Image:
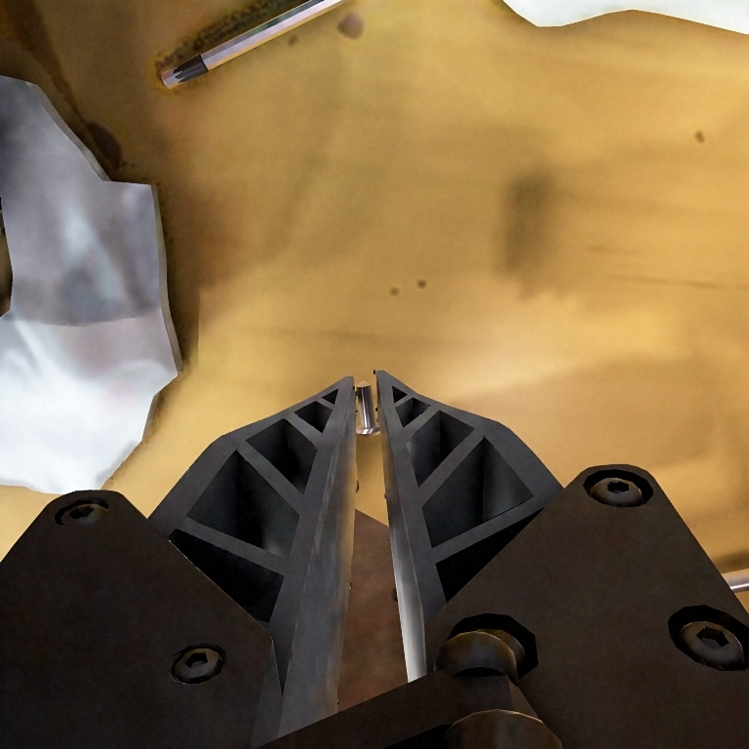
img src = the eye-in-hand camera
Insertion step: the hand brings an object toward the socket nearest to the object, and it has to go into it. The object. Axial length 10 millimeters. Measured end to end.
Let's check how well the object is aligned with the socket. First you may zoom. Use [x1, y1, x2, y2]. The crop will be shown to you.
[190, 390, 540, 740]
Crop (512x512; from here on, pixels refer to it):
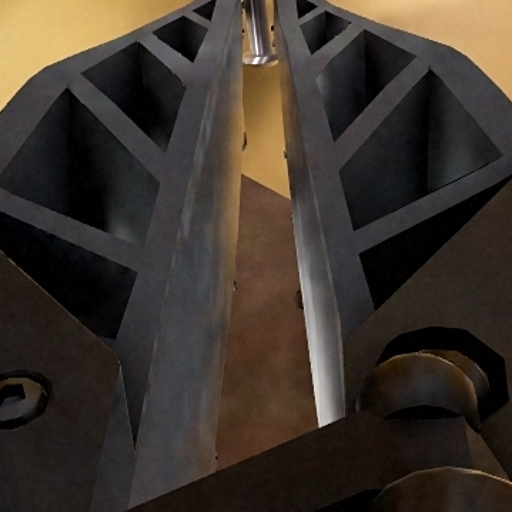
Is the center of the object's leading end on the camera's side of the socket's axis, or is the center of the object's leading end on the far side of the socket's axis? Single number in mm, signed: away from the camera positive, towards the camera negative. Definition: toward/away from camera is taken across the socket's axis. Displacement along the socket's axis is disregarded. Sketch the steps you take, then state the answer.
Leading end at [264, 65], socket at [317, 297]
Gap along the axis ≈ 27.6 mm
Pushed straight in, it lands at [290, 258]
Its miss has a component of 41.4 px away from the camera
Scale that way ≈ 4.21 px/mm
Offset = 41.4 / 4.21 = 9.8 mm
Final answer: 9.8
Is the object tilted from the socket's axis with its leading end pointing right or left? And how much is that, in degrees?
0°
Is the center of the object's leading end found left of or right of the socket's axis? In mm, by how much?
Left, 2.8 mm
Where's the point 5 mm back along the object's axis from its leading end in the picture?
[258, 27]
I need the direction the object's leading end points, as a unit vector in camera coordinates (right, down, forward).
[0.14, 0.98, 0.15]
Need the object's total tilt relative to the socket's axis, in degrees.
6°
